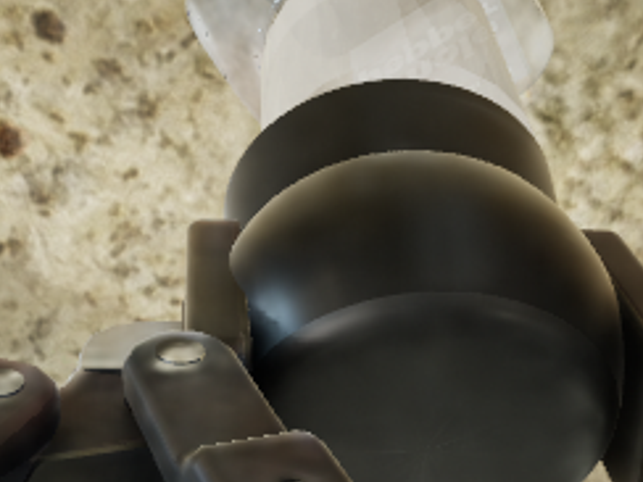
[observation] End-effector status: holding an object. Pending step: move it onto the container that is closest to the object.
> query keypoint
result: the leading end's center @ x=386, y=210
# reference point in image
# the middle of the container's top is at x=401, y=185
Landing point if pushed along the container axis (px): x=382, y=189
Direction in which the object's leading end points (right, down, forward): [0.00, -0.62, 0.78]
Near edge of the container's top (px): x=379, y=60
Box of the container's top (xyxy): [262, 60, 542, 297]

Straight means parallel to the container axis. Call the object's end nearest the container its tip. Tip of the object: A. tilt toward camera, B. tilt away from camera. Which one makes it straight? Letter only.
B

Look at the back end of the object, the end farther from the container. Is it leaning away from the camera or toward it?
Away
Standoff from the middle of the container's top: 6.1 mm
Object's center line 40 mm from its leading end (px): x=421, y=427
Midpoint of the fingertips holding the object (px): x=390, y=278
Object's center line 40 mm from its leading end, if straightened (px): x=416, y=392
